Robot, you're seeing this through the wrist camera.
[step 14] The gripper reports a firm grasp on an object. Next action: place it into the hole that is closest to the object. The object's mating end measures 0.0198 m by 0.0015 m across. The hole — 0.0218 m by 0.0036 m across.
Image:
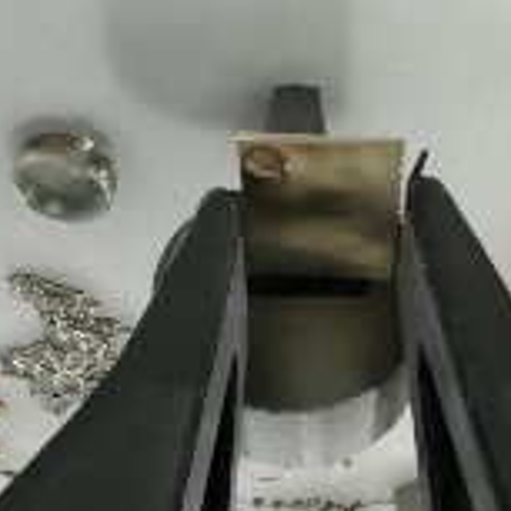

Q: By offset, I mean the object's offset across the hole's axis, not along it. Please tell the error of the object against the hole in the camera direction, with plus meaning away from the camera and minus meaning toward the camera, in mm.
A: +0.9 mm
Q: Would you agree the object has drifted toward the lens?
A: No
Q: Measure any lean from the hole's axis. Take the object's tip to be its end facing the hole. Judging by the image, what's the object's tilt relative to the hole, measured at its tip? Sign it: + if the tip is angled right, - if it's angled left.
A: 3°
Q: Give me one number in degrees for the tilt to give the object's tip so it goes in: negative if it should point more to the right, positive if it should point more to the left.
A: +3°
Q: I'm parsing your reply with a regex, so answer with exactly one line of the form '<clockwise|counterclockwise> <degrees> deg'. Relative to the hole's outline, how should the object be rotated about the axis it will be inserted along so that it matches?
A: counterclockwise 5 deg
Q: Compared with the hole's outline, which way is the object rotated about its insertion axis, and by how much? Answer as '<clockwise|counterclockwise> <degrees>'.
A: clockwise 5
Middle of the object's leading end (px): [321, 274]
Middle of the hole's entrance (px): [292, 285]
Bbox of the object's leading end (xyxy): [253, 266, 389, 280]
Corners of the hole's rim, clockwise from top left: [214, 273], [371, 274], [372, 295], [212, 294]
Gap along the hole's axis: 1.6 mm
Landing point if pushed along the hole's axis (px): [321, 280]
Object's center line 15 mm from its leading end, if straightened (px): [322, 211]
